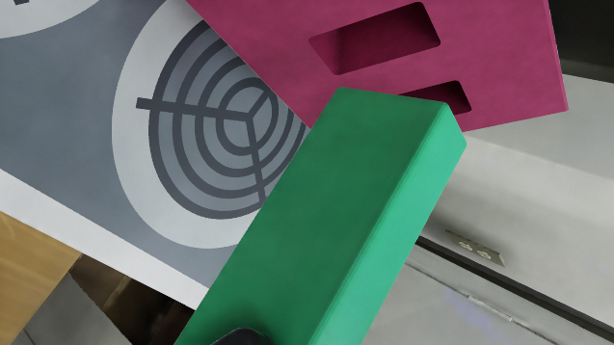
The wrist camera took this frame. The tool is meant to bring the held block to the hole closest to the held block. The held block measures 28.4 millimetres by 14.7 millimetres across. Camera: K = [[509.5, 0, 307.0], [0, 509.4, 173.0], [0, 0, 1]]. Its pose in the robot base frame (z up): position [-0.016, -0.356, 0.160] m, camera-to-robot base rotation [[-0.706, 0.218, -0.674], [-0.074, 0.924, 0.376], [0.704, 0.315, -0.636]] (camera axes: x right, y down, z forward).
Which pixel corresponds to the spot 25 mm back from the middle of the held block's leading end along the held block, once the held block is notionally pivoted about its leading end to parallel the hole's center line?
x=401, y=218

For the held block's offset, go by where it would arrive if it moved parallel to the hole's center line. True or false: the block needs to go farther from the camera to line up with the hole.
True

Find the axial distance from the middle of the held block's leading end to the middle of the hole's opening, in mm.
24

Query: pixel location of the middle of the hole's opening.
x=373, y=42

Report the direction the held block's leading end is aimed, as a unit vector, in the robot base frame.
[-0.71, -0.70, -0.06]

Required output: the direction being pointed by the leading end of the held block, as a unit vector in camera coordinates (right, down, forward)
[0.51, -0.82, 0.26]

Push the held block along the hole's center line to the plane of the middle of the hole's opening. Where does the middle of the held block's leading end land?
x=400, y=28

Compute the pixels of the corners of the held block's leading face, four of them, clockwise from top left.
x=337, y=83, x=449, y=99, x=470, y=143, x=364, y=122

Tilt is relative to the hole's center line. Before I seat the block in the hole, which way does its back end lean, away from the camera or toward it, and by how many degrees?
Away from the camera, by 6.3 degrees.

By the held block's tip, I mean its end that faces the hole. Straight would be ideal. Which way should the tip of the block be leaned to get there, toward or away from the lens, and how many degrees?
Away from the lens, 6.3°

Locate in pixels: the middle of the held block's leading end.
x=401, y=112

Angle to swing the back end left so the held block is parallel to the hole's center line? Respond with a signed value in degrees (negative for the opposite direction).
-27.2

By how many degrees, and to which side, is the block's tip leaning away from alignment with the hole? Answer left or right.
27.2 degrees, right

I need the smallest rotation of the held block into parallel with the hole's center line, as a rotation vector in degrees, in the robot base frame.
[19, -20, 4]

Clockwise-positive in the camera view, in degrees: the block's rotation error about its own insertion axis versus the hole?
-2.2°

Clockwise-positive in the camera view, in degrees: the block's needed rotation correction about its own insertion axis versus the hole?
2.2°

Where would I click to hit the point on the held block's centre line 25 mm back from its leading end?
x=344, y=209
